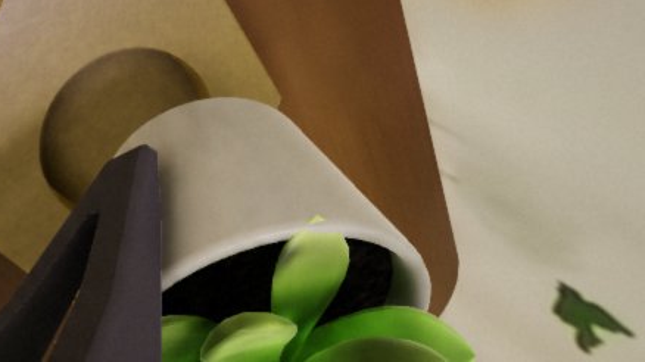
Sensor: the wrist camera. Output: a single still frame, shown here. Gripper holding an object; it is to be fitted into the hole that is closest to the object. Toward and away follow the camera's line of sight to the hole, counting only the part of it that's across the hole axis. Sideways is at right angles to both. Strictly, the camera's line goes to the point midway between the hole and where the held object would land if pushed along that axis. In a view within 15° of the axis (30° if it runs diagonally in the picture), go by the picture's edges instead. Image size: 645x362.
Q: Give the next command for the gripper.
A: Tilt the object's tail end 21.2° toward the top of the picture, pivoting on its leading end. Move the object 4 mm toward the bottom of the picture and 2 mm toward the viewer. Then guide it straight in.

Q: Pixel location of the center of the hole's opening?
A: [135, 139]

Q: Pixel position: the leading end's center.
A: [207, 182]

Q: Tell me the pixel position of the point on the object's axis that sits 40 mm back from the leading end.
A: [251, 305]

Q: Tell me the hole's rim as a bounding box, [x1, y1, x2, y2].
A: [39, 48, 214, 223]

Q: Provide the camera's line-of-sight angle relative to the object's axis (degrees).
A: 43.9°

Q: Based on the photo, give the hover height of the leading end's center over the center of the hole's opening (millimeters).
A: 44 mm

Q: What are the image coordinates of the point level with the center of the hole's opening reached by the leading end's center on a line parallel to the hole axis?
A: [147, 133]
